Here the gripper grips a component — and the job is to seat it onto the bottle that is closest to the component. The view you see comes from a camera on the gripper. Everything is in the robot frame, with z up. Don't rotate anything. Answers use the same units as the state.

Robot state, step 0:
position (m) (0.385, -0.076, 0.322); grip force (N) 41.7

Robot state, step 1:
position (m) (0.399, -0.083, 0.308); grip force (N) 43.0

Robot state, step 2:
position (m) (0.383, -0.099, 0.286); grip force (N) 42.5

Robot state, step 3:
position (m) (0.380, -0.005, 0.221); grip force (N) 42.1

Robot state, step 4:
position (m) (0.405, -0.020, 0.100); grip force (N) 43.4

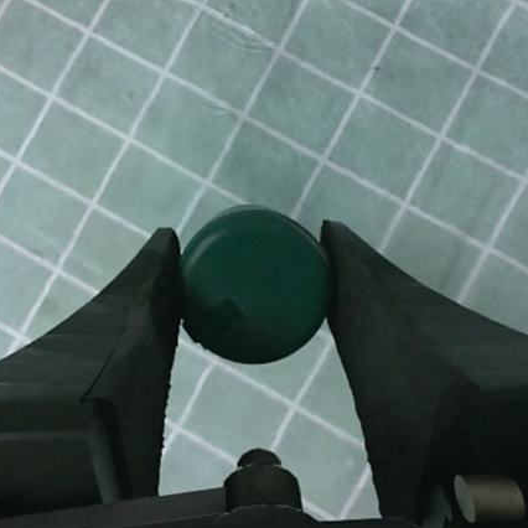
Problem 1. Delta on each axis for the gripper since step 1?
(0.006, 0.063, -0.208)
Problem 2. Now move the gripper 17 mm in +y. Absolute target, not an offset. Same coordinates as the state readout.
(0.405, -0.003, 0.100)
